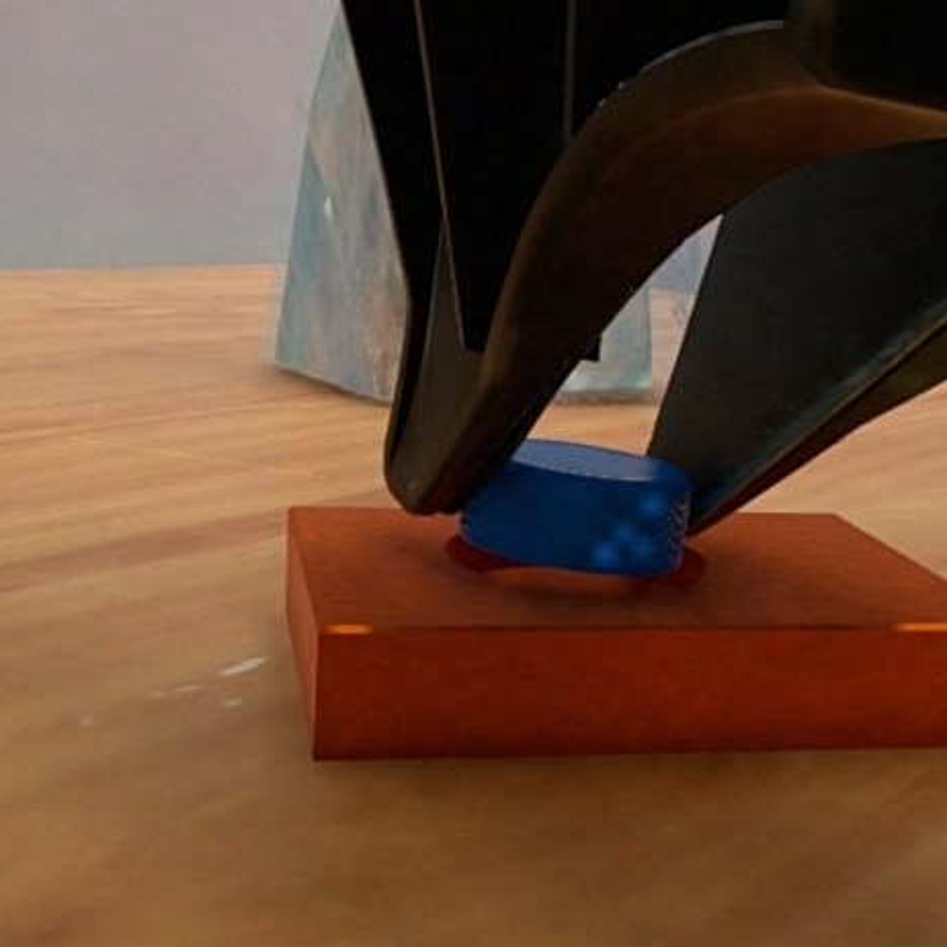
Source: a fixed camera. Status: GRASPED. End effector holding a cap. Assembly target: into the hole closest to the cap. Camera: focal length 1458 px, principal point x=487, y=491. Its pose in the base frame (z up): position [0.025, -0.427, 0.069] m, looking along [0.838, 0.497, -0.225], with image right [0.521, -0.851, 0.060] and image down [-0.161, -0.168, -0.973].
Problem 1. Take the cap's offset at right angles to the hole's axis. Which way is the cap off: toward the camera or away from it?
Toward the camera, 3.5 mm.

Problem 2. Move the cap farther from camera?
Yes

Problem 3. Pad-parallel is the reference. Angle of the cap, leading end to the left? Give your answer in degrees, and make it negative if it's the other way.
0

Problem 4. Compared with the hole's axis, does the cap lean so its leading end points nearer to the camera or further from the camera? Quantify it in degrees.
nearer, 2°

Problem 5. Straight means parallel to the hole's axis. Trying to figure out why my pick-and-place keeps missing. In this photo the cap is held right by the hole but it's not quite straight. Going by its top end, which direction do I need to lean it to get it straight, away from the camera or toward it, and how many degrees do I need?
Toward the camera, 2°

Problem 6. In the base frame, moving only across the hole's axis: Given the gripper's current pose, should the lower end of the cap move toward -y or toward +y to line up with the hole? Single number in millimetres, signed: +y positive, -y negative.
0.6

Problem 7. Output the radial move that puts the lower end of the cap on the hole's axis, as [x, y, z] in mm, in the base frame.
[3.6, 0.6, 0.0]

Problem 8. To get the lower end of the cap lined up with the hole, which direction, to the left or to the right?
right

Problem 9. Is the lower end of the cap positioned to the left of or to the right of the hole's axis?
left

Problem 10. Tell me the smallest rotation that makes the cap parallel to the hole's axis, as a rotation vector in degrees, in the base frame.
[-3, -4, 0]

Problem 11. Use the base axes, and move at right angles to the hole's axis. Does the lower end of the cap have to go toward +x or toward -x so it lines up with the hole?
+x

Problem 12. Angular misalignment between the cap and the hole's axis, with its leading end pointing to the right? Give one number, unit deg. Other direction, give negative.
-4

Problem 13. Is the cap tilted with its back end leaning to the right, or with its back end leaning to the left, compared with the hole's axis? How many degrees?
right, 4°
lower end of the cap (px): x=568, y=544
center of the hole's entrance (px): x=576, y=554
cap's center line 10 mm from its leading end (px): x=580, y=472
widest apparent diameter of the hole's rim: 263 px
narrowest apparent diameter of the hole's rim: 69 px
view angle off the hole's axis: 75°
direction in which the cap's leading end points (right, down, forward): [-0.14, 0.97, 0.19]
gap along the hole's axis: 2.1 mm
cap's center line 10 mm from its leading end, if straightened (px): x=574, y=472
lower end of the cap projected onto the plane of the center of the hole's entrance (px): x=567, y=560
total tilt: 5°
